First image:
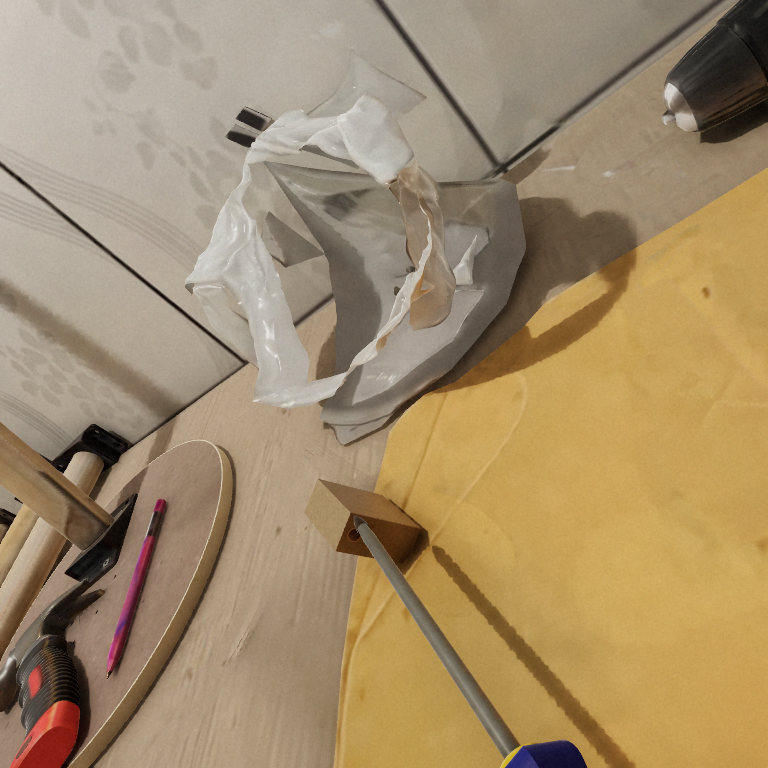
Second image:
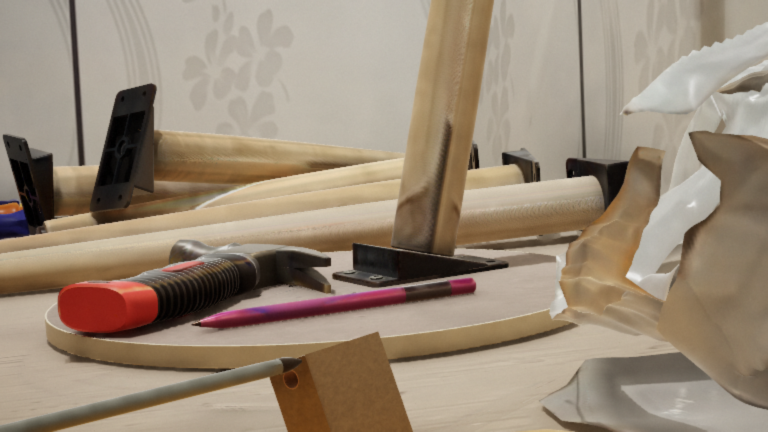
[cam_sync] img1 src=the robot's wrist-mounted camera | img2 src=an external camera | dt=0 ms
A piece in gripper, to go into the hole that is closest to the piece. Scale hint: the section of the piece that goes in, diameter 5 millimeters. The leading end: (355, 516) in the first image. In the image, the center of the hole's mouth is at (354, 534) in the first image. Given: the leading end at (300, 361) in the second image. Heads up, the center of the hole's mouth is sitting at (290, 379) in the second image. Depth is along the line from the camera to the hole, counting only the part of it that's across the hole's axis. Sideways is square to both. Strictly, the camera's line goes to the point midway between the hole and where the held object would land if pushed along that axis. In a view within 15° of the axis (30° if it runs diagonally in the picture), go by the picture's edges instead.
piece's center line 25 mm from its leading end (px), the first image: (376, 549)
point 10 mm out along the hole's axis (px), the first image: (364, 545)
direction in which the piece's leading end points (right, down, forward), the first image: [-0.36, -0.28, 0.89]
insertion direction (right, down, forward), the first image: [-0.44, -0.21, 0.87]
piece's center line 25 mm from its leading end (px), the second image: (242, 375)
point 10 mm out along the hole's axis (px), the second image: (270, 386)
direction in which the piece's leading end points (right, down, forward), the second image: [0.66, -0.10, 0.74]
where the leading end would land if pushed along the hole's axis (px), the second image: (305, 359)
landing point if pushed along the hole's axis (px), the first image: (353, 514)

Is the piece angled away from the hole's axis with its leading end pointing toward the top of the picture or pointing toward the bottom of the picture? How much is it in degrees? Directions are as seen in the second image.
3° down

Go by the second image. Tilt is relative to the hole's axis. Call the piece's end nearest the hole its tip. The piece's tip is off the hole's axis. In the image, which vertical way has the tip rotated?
Down

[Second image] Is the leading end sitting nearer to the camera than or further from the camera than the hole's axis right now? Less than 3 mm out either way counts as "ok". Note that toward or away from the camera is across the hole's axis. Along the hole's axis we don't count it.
nearer

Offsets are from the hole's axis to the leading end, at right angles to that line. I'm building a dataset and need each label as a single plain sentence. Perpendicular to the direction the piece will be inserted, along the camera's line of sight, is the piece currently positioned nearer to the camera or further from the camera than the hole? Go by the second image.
It is positioned nearer to the camera.

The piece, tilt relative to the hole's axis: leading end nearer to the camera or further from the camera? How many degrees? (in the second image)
5° nearer

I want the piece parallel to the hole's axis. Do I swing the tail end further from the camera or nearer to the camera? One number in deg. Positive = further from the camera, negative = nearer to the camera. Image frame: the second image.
-5
